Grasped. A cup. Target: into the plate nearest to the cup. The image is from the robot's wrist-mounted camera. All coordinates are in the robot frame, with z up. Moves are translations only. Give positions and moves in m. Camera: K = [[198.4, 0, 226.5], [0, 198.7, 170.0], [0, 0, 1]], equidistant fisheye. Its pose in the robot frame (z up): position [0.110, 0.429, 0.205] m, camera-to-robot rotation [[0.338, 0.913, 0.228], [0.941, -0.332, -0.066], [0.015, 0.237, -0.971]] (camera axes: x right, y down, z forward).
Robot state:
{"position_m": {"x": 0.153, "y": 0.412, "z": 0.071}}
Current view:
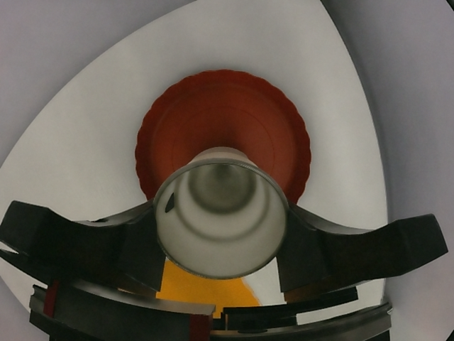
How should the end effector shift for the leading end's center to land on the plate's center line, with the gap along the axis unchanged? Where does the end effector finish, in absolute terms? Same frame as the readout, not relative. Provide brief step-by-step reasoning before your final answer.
Now at {"x": 0.153, "y": 0.412, "z": 0.071}
Move by {"x": -0.016, "y": 0.007, "z": 0.000}
x: 0.153 - 0.016 = 0.137
y: 0.412 + 0.007 = 0.419
z: 0.071 + 0.000 = 0.071
Answer: {"x": 0.137, "y": 0.419, "z": 0.071}
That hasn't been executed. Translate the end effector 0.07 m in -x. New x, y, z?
{"x": 0.083, "y": 0.412, "z": 0.071}
